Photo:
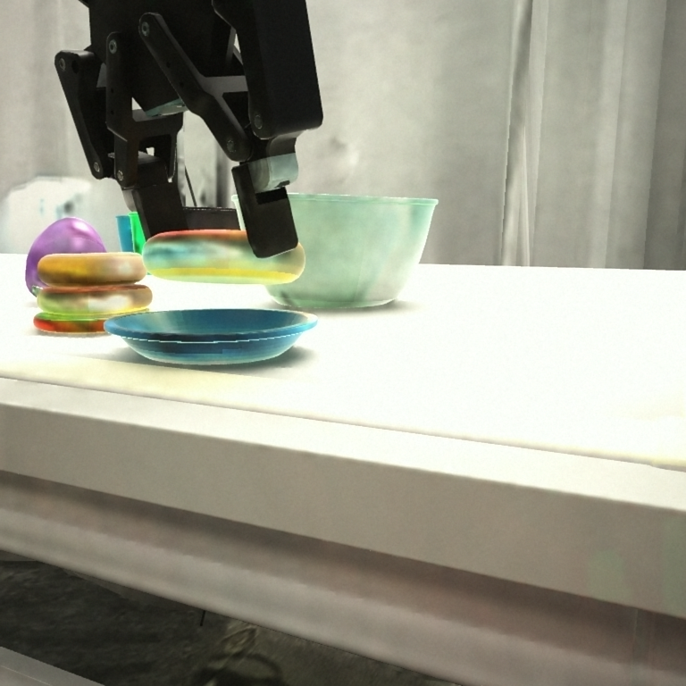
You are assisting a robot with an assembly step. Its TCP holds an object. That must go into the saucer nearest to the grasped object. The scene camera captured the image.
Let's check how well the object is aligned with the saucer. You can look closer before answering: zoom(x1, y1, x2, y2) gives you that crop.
zoom(90, 140, 440, 490)
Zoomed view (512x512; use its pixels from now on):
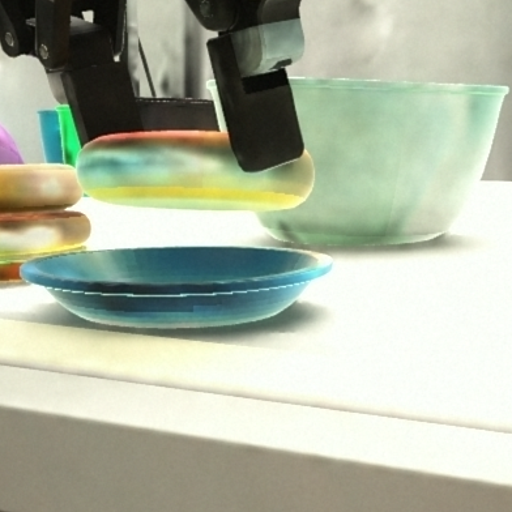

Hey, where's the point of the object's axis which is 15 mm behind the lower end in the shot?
(196, 157)

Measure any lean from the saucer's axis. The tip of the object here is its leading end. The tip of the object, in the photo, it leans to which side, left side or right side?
left

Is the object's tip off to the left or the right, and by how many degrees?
The left, 3°

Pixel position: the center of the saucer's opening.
(178, 262)

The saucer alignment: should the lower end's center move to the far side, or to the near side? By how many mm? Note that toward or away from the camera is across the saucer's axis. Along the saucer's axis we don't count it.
Unclear from this view: probably between 2.0 mm to the far side and 17.0 mm to the far side. I'd look again from closer, or from another side.

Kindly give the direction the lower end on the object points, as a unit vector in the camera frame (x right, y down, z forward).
[-0.03, 1.00, 0.02]

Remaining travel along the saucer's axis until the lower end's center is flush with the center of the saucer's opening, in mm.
18.9 mm

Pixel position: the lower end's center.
(194, 205)

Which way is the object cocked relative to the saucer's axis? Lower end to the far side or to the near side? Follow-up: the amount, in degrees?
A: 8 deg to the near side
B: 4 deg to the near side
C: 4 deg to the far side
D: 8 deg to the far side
A

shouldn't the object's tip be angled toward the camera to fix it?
no

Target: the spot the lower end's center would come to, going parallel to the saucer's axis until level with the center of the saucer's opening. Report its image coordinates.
(196, 265)
